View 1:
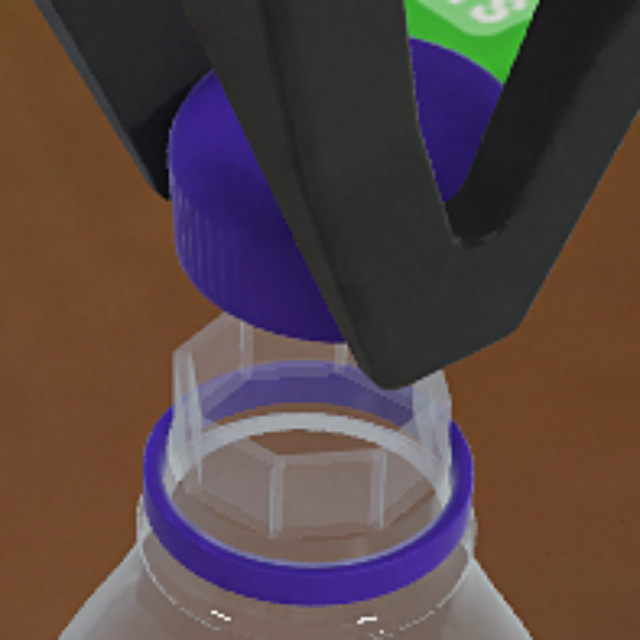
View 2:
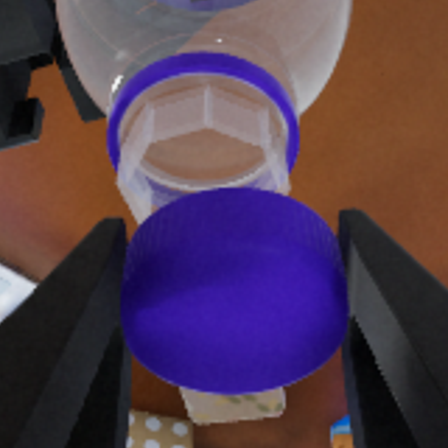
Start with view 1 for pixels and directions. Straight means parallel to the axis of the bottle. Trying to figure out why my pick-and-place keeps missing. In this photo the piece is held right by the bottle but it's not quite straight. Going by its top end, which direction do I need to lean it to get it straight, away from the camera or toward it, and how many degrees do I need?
Away from the camera, 1.7°

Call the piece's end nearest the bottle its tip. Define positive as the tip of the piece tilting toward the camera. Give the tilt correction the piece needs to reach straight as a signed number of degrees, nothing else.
1.7

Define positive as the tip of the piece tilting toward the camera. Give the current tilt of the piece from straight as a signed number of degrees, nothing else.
-1.7

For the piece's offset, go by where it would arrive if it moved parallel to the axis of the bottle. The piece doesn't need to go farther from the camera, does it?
No, it doesn't.

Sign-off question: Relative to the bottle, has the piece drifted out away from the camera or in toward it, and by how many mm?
Out away from the camera, 7 mm

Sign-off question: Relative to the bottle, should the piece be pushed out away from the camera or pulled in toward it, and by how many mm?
In toward the camera, 7 mm

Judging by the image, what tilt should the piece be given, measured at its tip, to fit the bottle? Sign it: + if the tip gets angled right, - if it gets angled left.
-2.3°

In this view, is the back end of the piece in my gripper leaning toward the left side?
Yes

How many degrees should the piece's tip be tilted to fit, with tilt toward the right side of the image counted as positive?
-2.3°

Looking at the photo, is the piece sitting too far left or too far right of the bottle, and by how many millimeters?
Too far right, 2 mm

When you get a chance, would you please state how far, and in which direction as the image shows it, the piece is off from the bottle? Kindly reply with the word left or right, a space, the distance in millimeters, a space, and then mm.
right 2 mm

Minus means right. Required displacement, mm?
2 mm
